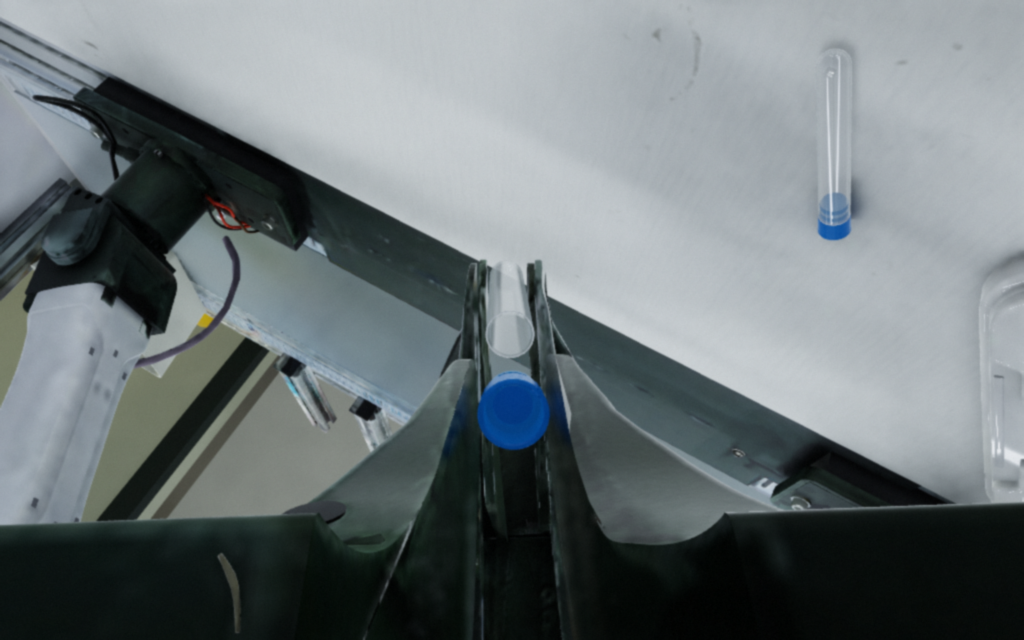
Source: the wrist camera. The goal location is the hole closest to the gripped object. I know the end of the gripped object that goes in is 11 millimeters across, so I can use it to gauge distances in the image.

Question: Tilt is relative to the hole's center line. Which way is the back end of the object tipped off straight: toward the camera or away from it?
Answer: The back end is tipped toward the camera.
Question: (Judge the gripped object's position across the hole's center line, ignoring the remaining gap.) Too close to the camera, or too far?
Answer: Too far.
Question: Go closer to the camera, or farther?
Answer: Closer.
